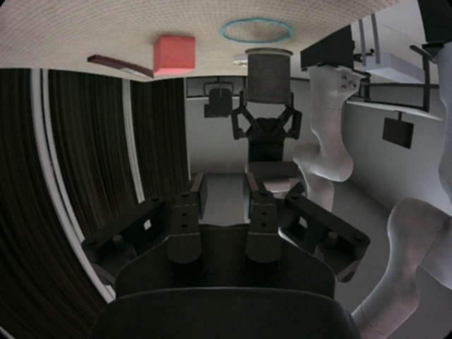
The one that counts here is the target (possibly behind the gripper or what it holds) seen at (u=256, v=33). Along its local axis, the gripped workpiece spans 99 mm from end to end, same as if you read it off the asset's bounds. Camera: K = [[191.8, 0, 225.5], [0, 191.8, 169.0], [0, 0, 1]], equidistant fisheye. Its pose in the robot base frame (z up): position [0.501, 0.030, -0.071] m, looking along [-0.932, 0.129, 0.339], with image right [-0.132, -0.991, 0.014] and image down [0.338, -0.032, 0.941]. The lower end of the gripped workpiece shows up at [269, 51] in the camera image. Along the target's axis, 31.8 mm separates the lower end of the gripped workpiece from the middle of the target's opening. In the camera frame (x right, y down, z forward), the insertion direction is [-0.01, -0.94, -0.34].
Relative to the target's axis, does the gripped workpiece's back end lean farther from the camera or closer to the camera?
Farther
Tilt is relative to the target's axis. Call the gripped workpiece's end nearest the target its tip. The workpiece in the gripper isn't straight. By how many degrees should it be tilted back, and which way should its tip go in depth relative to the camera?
7°, tip away from the camera
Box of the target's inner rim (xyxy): [222, 21, 290, 43]
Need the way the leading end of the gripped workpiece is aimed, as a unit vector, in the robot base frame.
[0.12, -0.02, -0.99]
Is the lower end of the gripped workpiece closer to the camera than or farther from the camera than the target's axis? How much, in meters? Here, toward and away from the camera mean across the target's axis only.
Hard to tell from this view: somewhere between 0.0050 m closer and 0.0180 m farther. I'd look again from closer, or from another side.
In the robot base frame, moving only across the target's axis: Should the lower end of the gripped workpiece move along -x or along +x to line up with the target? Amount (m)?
Hard to tell from this view: somewhere between 0.0000 m and 0.0230 m +x. I'd look again from closer, or from another side.
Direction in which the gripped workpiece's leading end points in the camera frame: [-0.01, -0.89, -0.45]
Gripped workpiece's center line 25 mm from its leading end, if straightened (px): [269, 63]
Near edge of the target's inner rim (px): [254, 21]
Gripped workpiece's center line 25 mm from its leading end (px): [269, 63]
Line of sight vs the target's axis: 69°
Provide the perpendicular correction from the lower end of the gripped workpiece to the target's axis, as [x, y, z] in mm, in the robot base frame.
[10.9, 22.5, 0.0]
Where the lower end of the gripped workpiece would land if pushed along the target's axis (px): [268, 36]
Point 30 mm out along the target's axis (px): [257, 48]
